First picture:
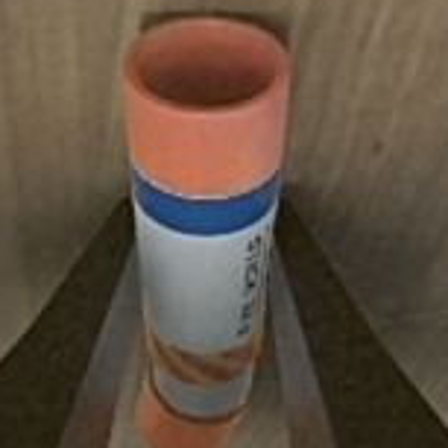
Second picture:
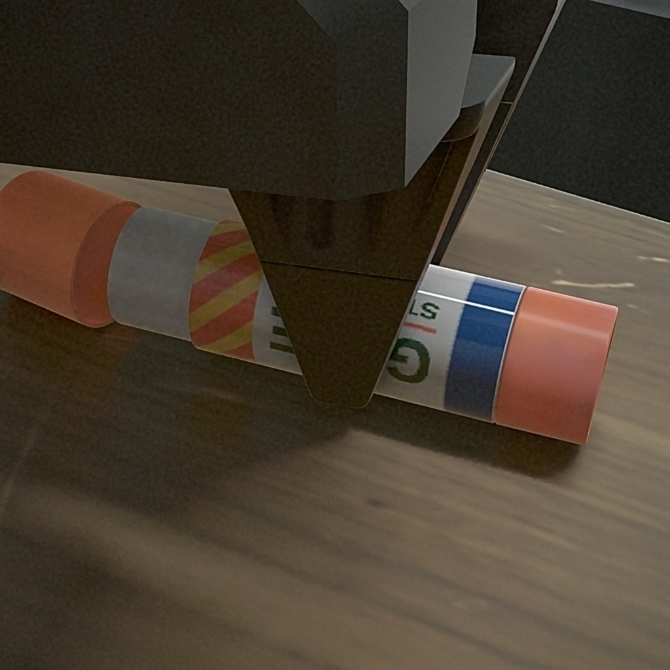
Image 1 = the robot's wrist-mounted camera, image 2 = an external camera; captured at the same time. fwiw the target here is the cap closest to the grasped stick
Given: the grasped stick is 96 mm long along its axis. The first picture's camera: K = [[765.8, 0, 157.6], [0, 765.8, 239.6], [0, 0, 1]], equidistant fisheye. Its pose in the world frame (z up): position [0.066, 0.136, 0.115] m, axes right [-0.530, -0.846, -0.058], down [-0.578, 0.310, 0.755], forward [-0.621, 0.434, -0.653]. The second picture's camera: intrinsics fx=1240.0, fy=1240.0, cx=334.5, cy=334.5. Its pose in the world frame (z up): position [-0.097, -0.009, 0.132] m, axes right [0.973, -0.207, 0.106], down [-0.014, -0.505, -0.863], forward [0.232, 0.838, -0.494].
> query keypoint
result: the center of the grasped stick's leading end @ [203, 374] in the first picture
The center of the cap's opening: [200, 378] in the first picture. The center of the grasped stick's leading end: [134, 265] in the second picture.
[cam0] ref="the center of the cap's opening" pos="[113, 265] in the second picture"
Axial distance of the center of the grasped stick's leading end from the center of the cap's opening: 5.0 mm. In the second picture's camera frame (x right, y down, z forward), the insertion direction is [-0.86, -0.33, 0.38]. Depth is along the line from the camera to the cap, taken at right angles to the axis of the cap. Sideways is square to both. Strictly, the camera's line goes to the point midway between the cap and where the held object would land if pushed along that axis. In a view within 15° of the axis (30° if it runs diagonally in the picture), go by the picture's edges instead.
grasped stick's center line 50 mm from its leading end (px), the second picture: [367, 320]

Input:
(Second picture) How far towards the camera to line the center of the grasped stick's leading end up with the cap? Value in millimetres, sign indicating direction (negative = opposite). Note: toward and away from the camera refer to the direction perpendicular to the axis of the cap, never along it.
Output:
-1

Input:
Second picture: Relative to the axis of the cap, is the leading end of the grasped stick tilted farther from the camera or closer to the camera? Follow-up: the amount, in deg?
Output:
closer, 10°
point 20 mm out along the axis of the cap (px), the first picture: [218, 336]
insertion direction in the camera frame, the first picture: [-0.17, 0.64, 0.75]
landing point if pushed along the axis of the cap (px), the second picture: [115, 257]

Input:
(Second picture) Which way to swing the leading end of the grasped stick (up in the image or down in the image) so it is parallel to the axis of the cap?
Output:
up

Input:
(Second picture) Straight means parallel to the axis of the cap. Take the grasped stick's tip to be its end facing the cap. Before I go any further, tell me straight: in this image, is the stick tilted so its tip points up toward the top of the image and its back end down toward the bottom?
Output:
No
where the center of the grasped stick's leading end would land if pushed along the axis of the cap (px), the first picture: [199, 383]
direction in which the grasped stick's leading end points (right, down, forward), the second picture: [-0.95, -0.23, 0.22]
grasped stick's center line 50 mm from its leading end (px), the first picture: [205, 247]
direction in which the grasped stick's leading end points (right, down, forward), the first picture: [0.04, 0.65, 0.76]

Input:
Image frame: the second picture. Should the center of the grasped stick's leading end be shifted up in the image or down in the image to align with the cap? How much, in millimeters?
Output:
down, 2 mm

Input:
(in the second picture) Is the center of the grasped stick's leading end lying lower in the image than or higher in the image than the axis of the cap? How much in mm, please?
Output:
higher, 2 mm
